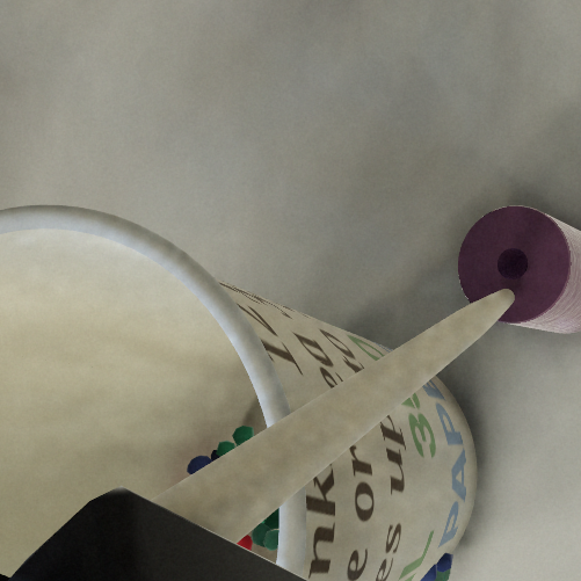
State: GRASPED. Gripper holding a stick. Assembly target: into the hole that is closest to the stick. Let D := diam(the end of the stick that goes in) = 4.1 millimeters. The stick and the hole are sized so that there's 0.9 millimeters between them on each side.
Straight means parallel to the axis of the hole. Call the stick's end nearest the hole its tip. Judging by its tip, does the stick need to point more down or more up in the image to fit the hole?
down
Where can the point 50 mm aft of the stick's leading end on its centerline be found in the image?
(464, 327)
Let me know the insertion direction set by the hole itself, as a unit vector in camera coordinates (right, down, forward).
[0.36, 0.11, 0.93]
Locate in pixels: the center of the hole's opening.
(512, 263)
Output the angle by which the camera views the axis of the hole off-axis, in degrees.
19°
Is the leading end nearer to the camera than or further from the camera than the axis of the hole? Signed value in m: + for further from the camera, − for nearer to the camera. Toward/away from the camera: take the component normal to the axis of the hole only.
-0.0017
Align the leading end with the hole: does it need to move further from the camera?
Yes
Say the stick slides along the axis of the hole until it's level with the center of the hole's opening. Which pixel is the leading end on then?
(511, 298)
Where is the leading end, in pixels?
(506, 297)
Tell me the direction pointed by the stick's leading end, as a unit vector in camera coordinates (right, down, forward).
[0.17, -0.06, 0.98]
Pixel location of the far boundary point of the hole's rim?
(498, 259)
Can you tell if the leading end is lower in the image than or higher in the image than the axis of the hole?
Lower
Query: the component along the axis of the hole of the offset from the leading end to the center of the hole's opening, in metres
0.0032 m
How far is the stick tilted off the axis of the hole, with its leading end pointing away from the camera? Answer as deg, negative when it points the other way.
13
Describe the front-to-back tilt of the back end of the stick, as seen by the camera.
Leaning toward the camera
